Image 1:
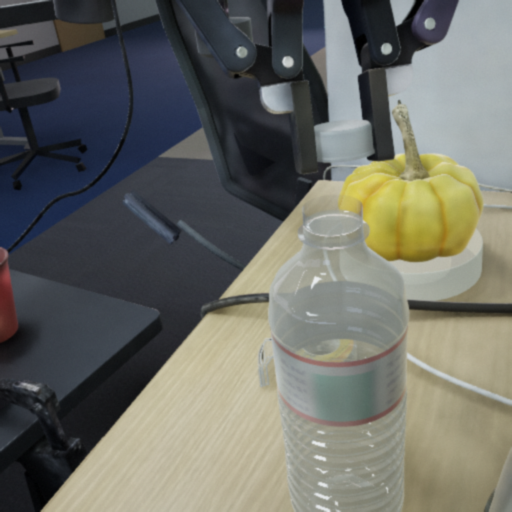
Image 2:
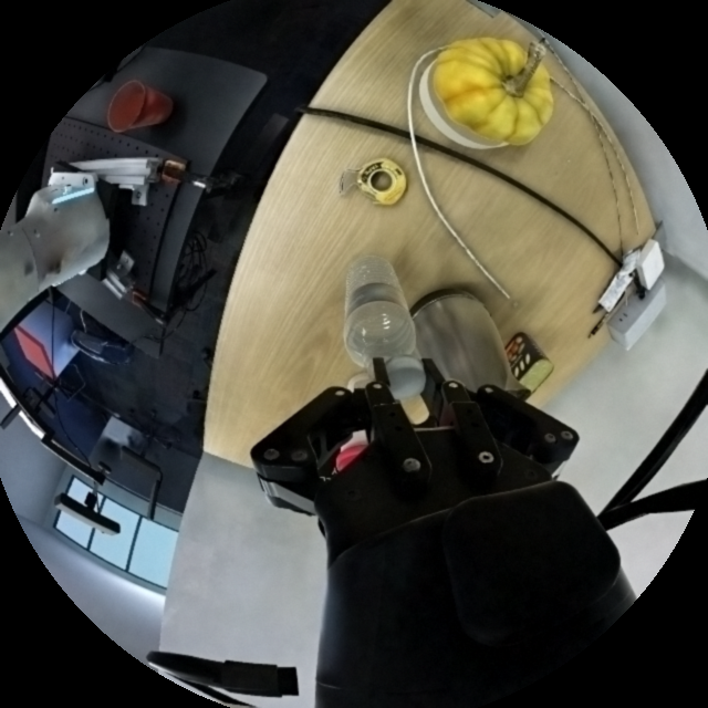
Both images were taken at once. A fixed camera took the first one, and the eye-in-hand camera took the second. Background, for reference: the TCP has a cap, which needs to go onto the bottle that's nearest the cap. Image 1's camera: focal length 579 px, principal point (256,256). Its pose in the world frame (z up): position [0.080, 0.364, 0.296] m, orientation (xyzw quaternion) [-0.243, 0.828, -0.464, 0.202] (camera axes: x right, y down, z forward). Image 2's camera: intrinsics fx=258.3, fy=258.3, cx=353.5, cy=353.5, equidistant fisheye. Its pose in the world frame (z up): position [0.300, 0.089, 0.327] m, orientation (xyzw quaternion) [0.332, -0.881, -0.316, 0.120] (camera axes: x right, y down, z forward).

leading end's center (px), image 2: (402,372)
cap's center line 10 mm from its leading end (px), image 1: (340,130)
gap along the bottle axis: 23.2 mm
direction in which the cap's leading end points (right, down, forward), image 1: [0.13, 0.92, 0.37]
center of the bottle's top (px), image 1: (332,222)

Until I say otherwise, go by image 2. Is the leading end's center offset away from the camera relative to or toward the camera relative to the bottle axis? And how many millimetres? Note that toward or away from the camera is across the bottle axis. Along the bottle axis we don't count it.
toward, 15.9 mm

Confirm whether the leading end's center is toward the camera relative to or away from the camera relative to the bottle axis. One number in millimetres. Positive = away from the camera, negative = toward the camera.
-15.9
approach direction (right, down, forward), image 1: [0.11, 0.87, 0.49]
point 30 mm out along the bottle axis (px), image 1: (329,155)
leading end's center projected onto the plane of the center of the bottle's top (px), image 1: (343,202)
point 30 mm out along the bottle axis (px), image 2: (387,399)
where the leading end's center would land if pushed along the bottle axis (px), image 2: (398,350)
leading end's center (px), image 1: (342,153)

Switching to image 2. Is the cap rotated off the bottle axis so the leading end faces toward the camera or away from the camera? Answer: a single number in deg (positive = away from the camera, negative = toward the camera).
7.4

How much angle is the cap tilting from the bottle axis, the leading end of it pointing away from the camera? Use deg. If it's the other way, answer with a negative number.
7.4
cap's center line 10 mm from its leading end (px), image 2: (405,382)
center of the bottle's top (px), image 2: (384,369)
